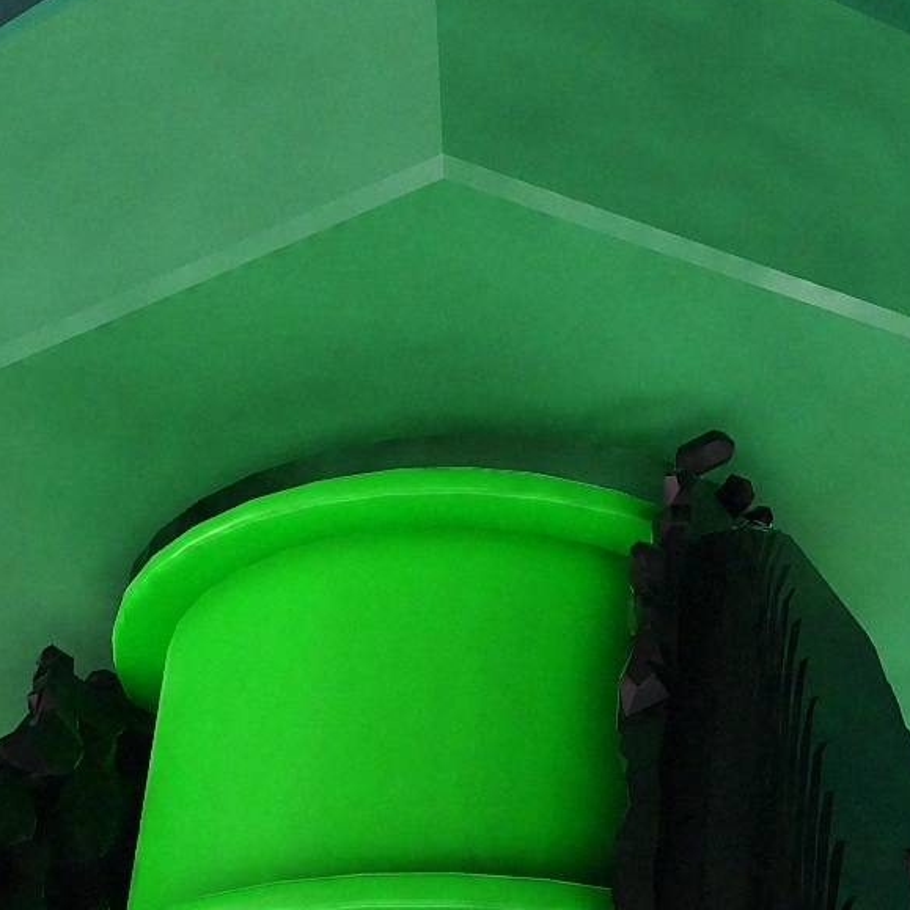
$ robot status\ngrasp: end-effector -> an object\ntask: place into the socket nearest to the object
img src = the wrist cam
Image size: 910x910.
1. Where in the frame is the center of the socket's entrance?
[458, 615]
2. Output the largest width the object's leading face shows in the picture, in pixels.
676 px
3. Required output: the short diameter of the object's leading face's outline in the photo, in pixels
341 px
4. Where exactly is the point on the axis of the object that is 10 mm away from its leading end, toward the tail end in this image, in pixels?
[455, 826]
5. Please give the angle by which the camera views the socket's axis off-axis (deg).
63 deg
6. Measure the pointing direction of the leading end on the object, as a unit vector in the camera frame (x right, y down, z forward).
[0.02, -0.76, 0.65]
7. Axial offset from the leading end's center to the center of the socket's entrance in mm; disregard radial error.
3.8 mm
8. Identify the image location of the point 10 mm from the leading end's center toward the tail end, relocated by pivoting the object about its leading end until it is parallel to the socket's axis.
[470, 830]
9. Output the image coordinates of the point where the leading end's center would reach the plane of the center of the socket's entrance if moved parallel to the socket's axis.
[458, 573]
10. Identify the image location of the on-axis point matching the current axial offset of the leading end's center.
[461, 678]
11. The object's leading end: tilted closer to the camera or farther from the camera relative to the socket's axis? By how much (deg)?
Farther, 3 deg
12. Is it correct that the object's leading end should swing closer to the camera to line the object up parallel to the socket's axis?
Yes
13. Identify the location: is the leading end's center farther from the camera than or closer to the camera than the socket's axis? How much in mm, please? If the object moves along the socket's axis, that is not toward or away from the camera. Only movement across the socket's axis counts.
Closer, 4.6 mm
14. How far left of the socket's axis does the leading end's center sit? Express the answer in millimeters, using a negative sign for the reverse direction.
-0.1
